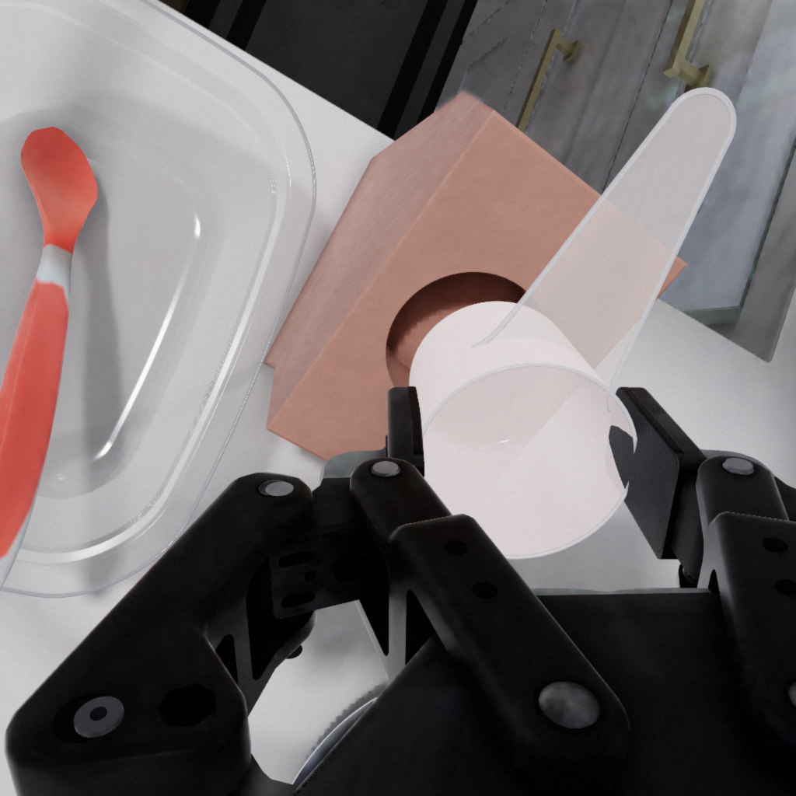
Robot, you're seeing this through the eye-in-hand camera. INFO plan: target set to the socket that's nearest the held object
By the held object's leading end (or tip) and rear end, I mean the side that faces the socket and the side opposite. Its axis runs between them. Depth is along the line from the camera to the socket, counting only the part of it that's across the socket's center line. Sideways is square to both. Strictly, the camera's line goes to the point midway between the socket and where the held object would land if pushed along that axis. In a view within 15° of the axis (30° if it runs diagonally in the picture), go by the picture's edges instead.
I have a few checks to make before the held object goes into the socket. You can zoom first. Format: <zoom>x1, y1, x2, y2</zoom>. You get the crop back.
<zoom>290, 170, 690, 570</zoom>
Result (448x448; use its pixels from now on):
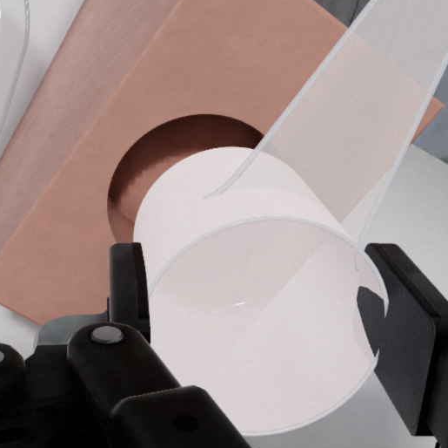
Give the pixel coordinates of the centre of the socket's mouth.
[198, 202]
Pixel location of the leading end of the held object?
[223, 231]
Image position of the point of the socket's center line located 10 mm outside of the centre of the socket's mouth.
[205, 219]
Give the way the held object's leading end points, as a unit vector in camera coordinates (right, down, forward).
[-0.04, -0.43, 0.90]
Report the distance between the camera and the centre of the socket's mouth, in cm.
21.0 cm
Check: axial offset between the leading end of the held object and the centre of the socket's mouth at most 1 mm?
no
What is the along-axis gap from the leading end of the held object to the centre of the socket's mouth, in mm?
13.4 mm
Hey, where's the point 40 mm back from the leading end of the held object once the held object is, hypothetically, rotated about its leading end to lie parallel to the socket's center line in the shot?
[262, 320]
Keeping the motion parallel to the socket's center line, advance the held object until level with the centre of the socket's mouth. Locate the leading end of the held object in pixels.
[213, 207]
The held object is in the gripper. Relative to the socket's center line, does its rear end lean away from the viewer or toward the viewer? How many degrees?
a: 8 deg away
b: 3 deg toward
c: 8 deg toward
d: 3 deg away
b
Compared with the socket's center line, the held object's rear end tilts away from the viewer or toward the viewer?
toward
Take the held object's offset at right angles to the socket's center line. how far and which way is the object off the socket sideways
3.0 mm right
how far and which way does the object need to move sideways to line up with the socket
3.0 mm left
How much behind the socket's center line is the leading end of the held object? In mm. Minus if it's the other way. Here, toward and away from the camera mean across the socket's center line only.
3.0
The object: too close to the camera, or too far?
Too far
